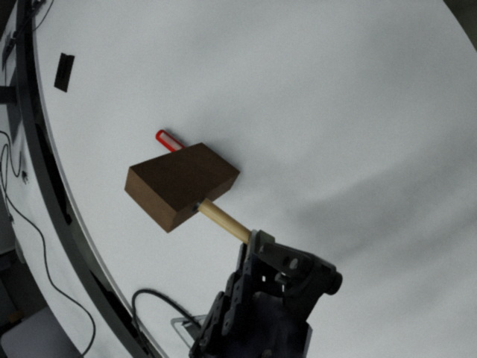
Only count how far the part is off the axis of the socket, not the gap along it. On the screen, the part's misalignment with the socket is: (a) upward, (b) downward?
(a) upward
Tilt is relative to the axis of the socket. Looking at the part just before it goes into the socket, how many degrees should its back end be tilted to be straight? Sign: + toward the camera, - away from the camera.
+6°
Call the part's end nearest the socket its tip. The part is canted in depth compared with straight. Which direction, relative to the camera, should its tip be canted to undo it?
Away from the camera
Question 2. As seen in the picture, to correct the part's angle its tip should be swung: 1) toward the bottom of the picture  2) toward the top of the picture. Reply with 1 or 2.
2
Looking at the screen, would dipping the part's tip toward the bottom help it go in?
No
